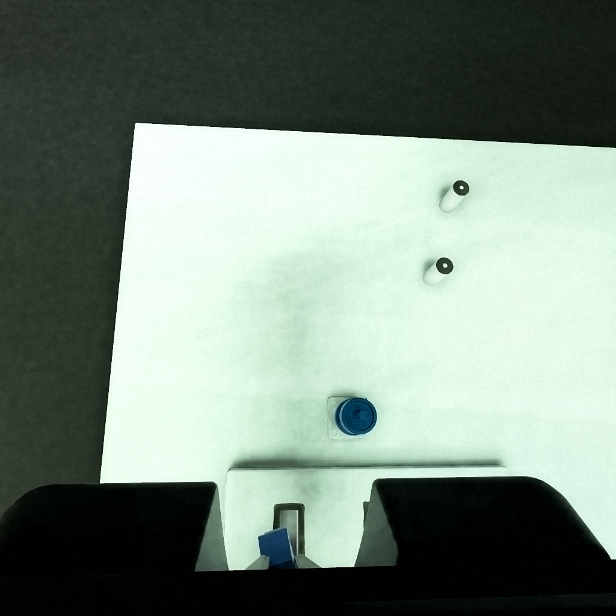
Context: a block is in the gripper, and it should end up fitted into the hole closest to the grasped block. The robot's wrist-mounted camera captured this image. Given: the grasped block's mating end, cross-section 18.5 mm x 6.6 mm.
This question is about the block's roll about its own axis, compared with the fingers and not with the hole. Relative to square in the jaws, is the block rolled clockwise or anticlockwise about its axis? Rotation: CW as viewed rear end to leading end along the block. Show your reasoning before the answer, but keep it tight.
Across its leading end, its midline runs from (271, 560) to (289, 554)
Square in the fingers, that would run from (271, 557) to (290, 557)
So it's rolled about 16° anticlockwise
=> anticlockwise
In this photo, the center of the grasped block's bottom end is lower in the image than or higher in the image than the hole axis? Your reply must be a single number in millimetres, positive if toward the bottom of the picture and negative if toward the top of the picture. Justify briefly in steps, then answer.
Leading end at (280, 557), hole at (288, 537)
Gap along the axis ≈ 20.1 mm
Pushed straight in, it lands at (278, 543)
Its miss has a component of 6.6 px toward the bottom of the picture
Scale that way ≈ 2.83 px/mm
Offset = 6.6 / 2.83 = 2.3 mm
=> 2.3
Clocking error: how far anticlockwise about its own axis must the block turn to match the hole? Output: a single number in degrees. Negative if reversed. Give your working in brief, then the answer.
Across its leading end, its midline runs from (271, 560) to (289, 554)
Matched to the hole, that would run from (271, 557) to (290, 557)
So it's rolled about 16° anticlockwise
=> -16
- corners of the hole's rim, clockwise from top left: (279, 510), (298, 510), (298, 564), (278, 565)
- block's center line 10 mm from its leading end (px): (281, 566)
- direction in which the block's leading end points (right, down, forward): [-0.07, 0.24, 0.97]
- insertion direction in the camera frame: [-0.09, 0.25, 0.96]
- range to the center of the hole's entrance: 20.4 cm
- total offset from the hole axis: 4.5 mm
